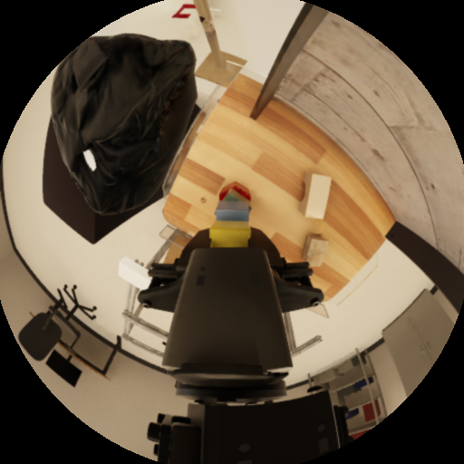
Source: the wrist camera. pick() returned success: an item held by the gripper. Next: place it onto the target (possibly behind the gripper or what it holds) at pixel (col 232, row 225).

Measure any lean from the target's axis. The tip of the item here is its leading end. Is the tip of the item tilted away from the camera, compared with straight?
Yes
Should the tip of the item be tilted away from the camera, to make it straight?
No
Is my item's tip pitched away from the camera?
Yes.
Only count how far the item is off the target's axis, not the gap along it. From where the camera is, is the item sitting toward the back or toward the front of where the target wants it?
back
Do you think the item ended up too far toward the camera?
No
